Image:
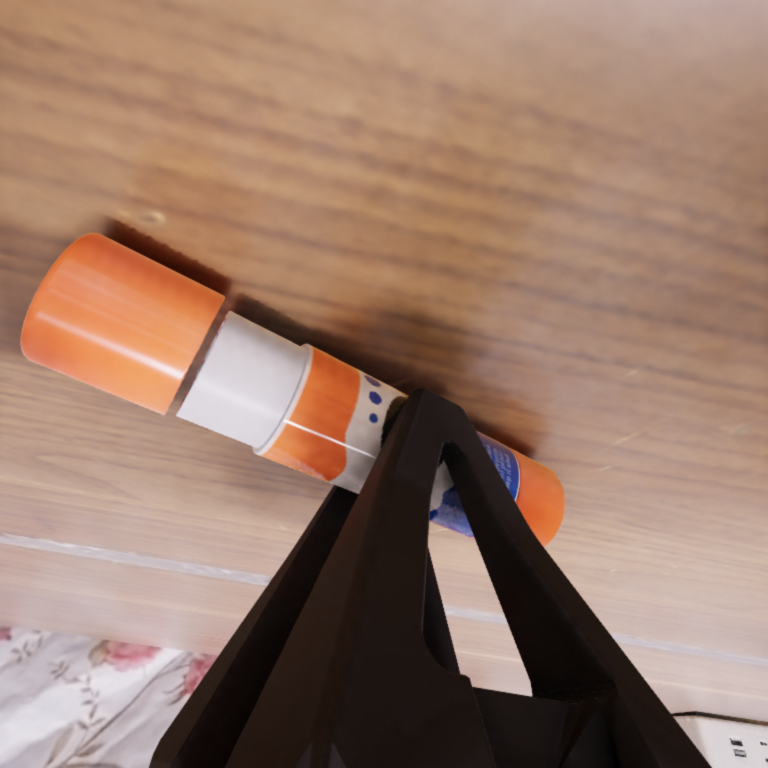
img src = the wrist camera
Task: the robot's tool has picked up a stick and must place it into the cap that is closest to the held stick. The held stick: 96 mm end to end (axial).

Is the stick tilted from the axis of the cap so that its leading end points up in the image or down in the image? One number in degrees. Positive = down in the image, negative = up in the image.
0
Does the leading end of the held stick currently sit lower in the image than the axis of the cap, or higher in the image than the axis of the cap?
Lower
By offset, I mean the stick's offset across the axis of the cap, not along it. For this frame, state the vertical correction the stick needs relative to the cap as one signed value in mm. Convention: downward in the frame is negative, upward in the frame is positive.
+0.7 mm
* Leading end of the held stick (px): (202, 362)
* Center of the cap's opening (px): (195, 354)
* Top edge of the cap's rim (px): (223, 300)
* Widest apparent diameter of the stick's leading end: 118 px
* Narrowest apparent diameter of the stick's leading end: 3 px
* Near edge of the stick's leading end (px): (203, 362)
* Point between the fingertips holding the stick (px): (407, 427)
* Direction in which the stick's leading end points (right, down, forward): [-0.82, -0.42, -0.38]
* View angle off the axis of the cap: 90°
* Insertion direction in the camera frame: [-0.82, -0.42, -0.38]
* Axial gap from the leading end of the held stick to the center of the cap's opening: 1.9 mm
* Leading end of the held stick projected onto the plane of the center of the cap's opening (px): (193, 358)
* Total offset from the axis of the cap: 0.8 mm
